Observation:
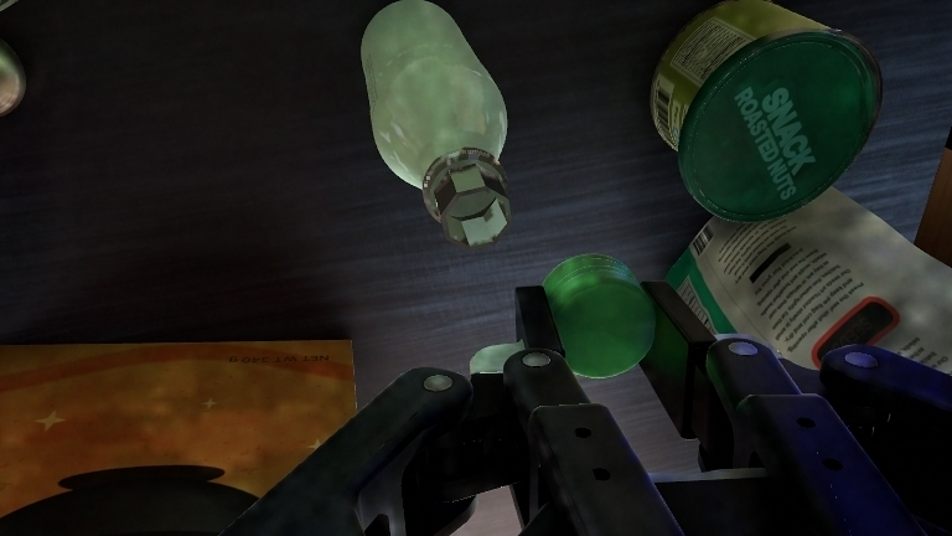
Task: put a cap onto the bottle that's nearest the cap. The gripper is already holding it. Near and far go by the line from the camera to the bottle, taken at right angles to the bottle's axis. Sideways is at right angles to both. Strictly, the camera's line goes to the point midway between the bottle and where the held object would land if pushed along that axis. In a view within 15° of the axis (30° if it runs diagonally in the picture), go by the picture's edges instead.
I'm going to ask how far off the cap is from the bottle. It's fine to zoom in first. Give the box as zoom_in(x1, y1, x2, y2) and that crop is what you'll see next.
zoom_in(300, 60, 660, 420)
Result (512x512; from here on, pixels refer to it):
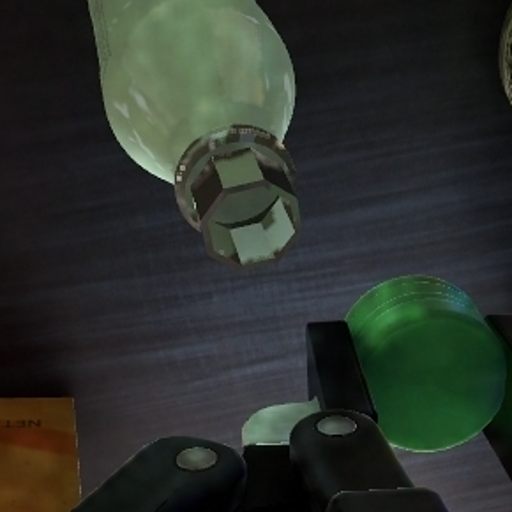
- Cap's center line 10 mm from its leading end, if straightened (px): (427, 375)
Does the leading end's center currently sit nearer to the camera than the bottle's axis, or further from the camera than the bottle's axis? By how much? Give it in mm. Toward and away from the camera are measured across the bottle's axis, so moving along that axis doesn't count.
16.4 mm further
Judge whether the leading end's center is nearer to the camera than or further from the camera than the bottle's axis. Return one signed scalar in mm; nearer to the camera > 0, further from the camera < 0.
-16.4
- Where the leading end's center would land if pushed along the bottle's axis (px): (360, 252)
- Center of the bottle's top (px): (251, 226)
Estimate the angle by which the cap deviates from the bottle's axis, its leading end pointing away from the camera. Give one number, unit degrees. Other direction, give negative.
15
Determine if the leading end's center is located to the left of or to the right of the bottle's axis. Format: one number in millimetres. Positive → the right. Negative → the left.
17.3
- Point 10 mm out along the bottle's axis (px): (261, 252)
